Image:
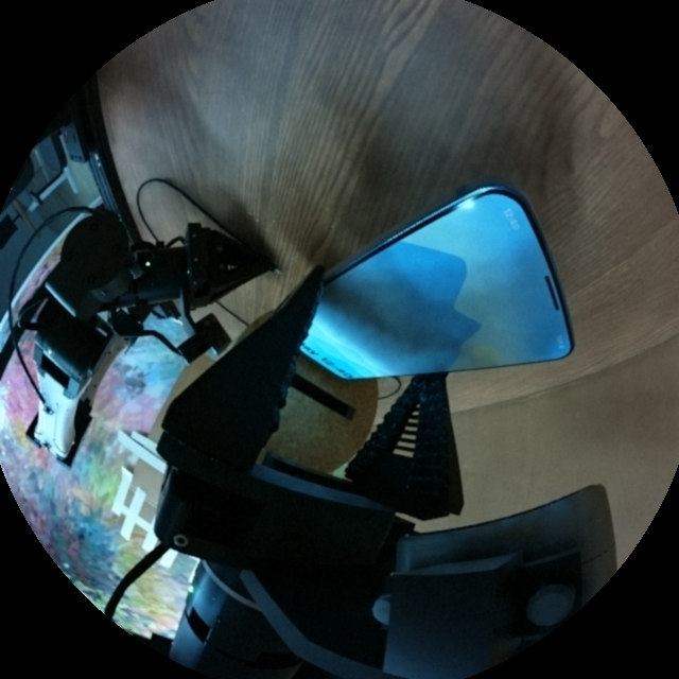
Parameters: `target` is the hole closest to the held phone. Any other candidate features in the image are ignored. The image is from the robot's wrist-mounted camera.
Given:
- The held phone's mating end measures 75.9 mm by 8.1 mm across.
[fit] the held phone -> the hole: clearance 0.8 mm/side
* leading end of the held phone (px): (307, 349)
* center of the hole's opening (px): (313, 391)
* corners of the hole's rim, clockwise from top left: (276, 361), (349, 406), (345, 416), (270, 372)
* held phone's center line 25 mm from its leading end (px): (325, 345)
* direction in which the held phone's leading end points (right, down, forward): [-0.56, 0.16, 0.82]
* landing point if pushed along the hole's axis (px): (297, 353)
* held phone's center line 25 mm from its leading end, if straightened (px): (326, 344)
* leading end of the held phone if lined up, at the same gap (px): (325, 391)

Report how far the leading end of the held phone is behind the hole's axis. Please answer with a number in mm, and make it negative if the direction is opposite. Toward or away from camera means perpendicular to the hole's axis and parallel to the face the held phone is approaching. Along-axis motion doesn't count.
-9.4

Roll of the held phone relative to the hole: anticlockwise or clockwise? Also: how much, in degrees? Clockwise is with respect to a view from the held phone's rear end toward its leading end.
0 deg

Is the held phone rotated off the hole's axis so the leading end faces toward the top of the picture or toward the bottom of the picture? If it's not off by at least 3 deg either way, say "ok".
ok

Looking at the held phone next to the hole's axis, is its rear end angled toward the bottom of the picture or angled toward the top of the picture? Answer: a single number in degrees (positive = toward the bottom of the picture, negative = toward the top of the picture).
1

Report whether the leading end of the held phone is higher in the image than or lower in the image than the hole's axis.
higher

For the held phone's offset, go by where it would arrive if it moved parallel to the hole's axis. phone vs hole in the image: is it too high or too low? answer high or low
high

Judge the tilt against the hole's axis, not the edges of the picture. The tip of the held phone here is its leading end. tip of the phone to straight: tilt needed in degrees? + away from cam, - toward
-2°
